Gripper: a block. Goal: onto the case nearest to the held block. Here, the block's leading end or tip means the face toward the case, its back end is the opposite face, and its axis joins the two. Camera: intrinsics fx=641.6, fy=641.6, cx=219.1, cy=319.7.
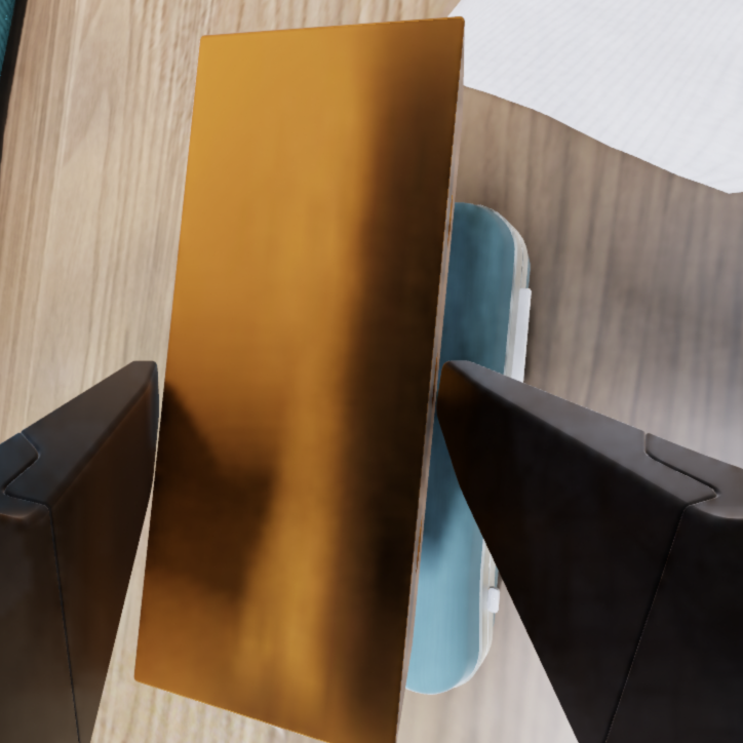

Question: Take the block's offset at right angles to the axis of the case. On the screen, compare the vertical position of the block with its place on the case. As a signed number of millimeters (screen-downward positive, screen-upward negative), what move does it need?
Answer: +13 mm

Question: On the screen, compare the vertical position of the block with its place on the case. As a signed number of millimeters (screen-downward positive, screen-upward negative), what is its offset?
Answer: -13 mm

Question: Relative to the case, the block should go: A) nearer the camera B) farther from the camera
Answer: B

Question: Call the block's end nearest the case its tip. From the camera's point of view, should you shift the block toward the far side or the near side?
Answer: The far side

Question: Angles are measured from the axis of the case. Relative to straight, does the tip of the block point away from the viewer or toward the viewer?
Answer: away

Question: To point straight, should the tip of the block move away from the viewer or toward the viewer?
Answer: toward

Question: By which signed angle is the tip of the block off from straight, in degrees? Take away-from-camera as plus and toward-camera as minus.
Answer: +15°

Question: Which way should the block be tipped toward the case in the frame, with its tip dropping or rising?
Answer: dropping
